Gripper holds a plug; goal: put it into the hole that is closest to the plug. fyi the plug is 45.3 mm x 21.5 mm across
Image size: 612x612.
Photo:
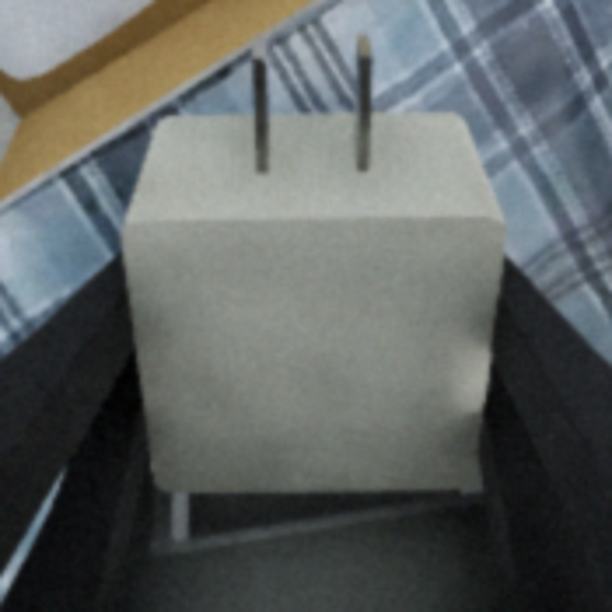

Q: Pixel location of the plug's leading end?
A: [313, 419]
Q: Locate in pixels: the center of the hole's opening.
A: [326, 427]
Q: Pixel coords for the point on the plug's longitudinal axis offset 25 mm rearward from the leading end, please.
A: [312, 298]
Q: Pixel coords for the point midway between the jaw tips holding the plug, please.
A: [315, 256]
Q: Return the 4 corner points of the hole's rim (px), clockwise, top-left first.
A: [177, 375], [446, 338], [499, 488], [171, 541]
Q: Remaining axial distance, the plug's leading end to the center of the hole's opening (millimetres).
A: 3 mm
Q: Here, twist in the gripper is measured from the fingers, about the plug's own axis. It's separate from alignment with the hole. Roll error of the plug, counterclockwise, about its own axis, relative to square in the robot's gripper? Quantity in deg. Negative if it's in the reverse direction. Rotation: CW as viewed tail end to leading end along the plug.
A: 3
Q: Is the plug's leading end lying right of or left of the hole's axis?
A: Left
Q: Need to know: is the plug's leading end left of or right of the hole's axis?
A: Left
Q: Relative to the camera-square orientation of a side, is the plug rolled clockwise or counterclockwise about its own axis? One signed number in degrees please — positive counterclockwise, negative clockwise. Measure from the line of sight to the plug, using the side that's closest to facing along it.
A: 1
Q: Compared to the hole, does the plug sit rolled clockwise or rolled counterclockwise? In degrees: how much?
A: 7° clockwise
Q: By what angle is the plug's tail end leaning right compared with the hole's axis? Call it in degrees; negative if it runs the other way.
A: 0
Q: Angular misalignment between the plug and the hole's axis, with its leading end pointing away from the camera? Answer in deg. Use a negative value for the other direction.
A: -4
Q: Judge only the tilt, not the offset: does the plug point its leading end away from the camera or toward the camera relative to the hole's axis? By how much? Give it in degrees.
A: 4° toward
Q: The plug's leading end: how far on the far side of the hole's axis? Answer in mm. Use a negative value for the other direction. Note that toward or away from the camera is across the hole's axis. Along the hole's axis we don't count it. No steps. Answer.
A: -1
